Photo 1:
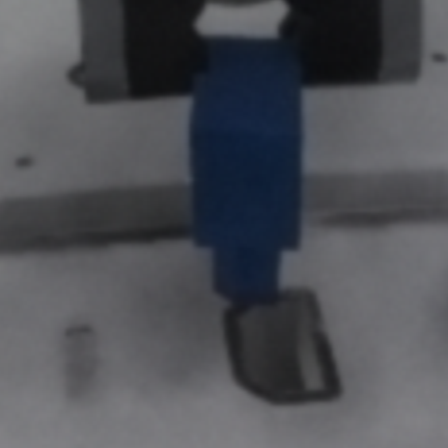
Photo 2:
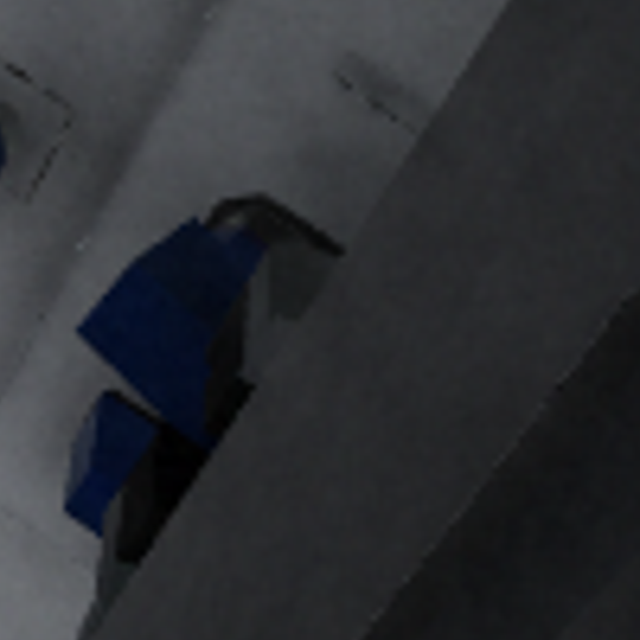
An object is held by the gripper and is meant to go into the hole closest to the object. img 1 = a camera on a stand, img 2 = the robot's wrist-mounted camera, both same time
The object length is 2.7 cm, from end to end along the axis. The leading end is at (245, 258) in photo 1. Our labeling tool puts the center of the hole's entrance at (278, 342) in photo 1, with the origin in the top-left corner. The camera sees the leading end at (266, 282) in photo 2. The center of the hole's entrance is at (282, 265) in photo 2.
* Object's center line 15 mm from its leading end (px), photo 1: (249, 166)
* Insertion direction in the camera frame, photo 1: [-0.02, 0.66, 0.75]
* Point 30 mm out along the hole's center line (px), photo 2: (198, 355)
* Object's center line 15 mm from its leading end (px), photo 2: (217, 326)
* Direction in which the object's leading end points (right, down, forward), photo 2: [0.37, -0.39, 0.84]
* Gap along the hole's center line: 15 mm
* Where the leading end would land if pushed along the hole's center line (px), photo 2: (305, 241)
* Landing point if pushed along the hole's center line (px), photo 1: (244, 342)

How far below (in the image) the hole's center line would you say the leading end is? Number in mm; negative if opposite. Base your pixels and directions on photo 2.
-4

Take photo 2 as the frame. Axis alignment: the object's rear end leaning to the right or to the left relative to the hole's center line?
Left
